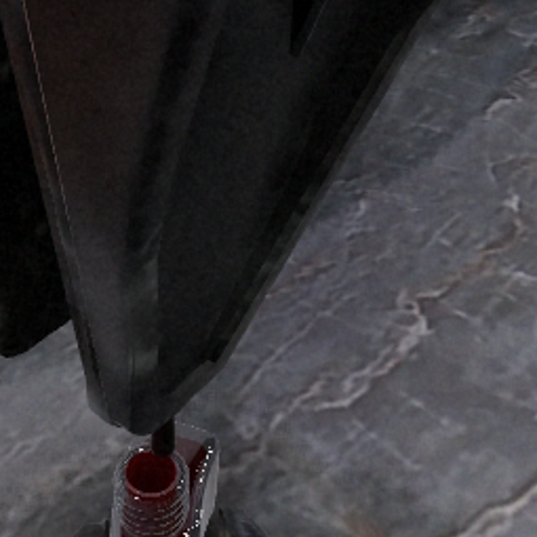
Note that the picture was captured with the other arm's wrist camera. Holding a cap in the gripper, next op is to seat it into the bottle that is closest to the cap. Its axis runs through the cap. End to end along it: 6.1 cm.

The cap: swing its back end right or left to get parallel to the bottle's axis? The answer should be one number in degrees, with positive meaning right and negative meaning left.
-4.1

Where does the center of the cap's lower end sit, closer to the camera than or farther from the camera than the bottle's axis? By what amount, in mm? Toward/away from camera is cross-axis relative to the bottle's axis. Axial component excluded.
farther, 2.5 mm

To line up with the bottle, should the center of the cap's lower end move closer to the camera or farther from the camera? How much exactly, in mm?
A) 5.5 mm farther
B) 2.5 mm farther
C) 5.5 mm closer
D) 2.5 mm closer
D

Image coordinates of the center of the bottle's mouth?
(150, 471)

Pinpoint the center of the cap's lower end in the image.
(162, 450)

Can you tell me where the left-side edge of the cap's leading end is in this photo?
(149, 450)

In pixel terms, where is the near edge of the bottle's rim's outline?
(152, 492)

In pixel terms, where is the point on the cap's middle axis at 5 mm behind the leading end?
(163, 430)

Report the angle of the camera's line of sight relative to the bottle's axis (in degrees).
31.0°

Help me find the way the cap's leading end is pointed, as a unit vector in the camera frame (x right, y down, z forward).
[0.01, 0.63, 0.78]

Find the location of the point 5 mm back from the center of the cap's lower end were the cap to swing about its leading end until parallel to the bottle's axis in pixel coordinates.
(161, 431)

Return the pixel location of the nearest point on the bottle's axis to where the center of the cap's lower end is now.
(150, 465)

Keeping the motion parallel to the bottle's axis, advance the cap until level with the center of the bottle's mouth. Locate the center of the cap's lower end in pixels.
(163, 456)
